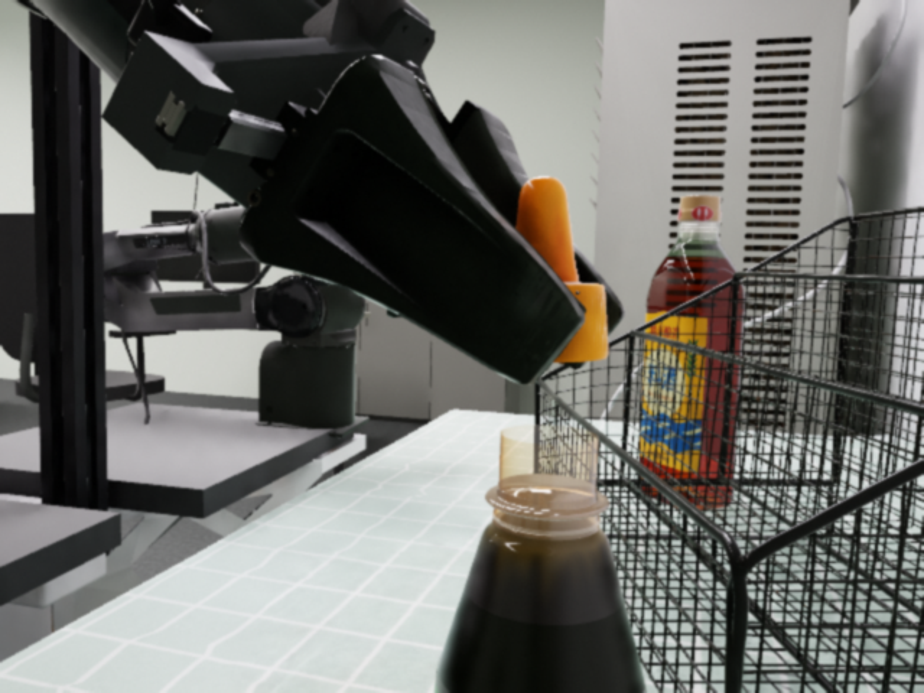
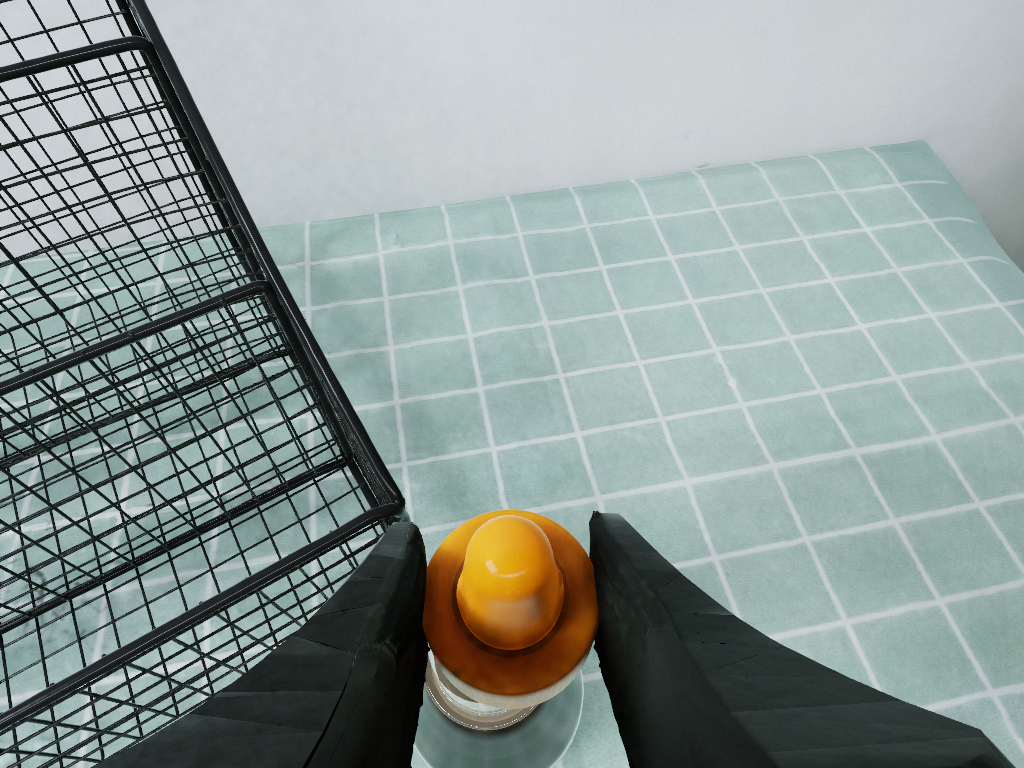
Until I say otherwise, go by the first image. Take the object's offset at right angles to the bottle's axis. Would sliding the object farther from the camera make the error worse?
No
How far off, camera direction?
5.0 mm too close to the camera.
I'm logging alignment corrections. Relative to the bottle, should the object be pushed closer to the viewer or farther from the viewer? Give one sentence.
It should be pushed farther from the viewer.
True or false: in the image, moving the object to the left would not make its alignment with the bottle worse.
False
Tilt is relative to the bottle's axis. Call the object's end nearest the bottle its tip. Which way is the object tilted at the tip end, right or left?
Right
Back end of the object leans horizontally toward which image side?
Left
